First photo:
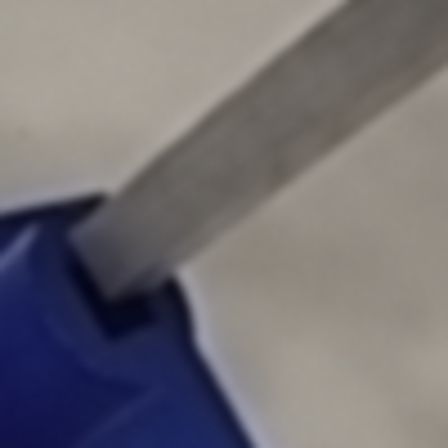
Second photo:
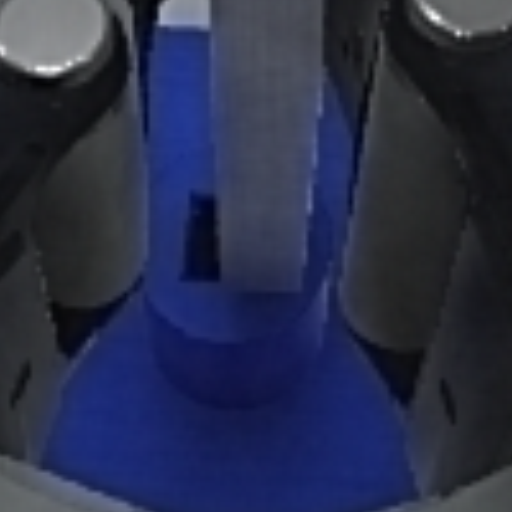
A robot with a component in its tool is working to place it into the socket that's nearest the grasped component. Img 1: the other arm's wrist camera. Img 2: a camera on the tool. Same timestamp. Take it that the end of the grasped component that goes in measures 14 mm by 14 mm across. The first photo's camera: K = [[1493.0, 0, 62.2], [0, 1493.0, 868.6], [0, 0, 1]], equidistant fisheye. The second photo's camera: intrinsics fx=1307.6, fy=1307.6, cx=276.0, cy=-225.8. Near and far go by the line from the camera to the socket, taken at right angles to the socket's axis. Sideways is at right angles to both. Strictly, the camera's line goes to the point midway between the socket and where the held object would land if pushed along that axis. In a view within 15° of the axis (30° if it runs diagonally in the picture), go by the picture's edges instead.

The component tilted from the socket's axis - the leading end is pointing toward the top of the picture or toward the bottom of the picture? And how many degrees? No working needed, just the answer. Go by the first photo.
0°

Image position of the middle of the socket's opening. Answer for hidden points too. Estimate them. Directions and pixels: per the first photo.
(115, 294)

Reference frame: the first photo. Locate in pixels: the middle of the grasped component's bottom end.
(111, 261)

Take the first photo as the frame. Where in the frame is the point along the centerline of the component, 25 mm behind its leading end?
(206, 183)

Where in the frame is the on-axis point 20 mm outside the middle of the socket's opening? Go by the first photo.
(190, 235)

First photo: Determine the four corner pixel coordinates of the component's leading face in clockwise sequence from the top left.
(64, 235), (115, 223), (156, 288), (107, 302)

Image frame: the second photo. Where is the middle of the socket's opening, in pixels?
(231, 238)

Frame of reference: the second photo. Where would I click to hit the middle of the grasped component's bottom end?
(262, 251)

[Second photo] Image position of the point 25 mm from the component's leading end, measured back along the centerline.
(264, 198)

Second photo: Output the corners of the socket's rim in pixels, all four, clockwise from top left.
(192, 195), (276, 199), (271, 283), (184, 278)

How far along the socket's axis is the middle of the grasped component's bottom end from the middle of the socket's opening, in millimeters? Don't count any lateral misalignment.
1 mm

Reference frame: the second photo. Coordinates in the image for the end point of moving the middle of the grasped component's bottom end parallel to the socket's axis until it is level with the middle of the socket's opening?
(262, 253)

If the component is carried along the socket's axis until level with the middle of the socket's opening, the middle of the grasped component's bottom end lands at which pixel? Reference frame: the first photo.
(107, 264)

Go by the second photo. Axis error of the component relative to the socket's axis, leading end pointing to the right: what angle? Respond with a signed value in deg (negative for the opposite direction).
-1
